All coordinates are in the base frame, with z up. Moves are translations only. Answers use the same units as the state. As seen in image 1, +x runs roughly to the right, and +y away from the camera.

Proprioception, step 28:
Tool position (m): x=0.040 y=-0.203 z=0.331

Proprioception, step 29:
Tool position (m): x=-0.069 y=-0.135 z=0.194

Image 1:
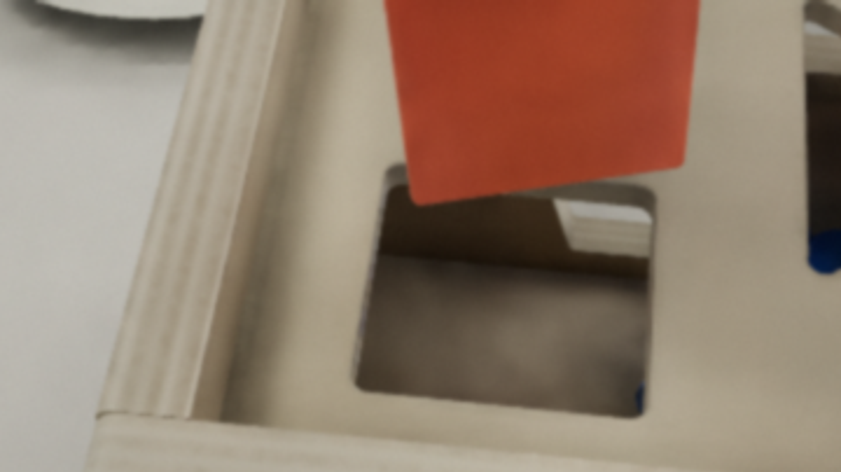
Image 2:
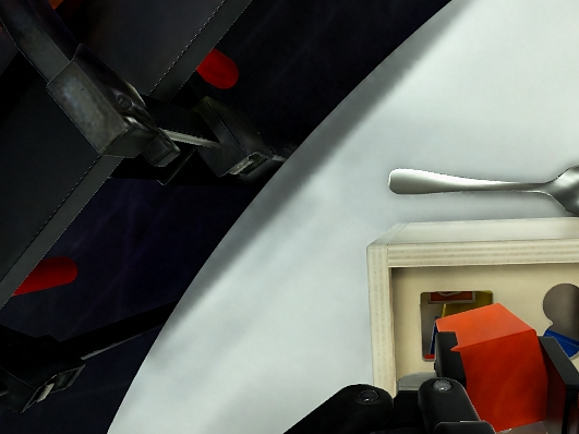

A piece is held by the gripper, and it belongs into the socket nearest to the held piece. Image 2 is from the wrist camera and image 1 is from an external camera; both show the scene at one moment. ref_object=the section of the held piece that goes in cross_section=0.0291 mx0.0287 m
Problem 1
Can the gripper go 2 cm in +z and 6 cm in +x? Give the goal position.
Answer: x=-0.009 y=-0.135 z=0.214
